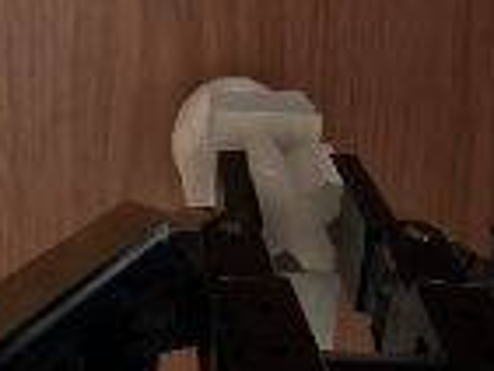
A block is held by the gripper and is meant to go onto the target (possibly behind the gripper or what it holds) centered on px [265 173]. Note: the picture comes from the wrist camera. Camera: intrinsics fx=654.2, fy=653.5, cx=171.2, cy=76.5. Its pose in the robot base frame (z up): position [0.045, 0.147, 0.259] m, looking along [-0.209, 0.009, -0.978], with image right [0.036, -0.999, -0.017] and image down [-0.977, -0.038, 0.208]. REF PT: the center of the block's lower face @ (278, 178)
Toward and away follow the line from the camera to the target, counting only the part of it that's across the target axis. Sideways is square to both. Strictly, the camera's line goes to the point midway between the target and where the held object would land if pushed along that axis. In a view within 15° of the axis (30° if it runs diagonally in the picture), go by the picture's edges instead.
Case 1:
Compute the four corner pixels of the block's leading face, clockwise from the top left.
(242, 131), (331, 144), (312, 224), (226, 212)

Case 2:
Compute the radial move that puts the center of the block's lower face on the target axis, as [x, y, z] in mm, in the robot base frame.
[-0.3, 2.9, 0.0]

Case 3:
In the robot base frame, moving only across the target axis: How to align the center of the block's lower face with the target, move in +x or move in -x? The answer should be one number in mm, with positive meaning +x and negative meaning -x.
-0.3

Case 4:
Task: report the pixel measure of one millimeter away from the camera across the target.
3.4

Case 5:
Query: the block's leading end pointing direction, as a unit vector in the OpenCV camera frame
[0.02, -0.28, 0.96]

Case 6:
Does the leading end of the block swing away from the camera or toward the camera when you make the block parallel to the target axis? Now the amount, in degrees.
4 degrees away

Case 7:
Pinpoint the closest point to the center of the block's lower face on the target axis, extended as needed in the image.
(267, 179)

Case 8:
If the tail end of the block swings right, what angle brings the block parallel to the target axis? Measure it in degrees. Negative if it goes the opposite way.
1

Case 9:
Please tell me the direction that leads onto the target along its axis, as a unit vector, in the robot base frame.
[0.00, 0.00, -1.00]

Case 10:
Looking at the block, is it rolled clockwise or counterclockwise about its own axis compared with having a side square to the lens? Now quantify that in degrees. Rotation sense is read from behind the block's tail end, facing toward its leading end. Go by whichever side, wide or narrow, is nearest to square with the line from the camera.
28 degrees clockwise

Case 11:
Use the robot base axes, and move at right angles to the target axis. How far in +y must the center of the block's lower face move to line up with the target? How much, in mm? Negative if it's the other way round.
2.9

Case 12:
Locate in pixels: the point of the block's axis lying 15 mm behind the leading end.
(286, 204)

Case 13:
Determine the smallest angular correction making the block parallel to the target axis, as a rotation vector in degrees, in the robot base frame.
[0, 4, 0]

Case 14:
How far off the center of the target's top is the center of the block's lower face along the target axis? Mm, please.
Unclear from this far: about 0 to 14 mm. A closer look would settle it.

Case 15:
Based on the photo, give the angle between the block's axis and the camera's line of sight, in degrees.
26

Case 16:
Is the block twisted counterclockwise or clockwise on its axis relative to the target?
clockwise
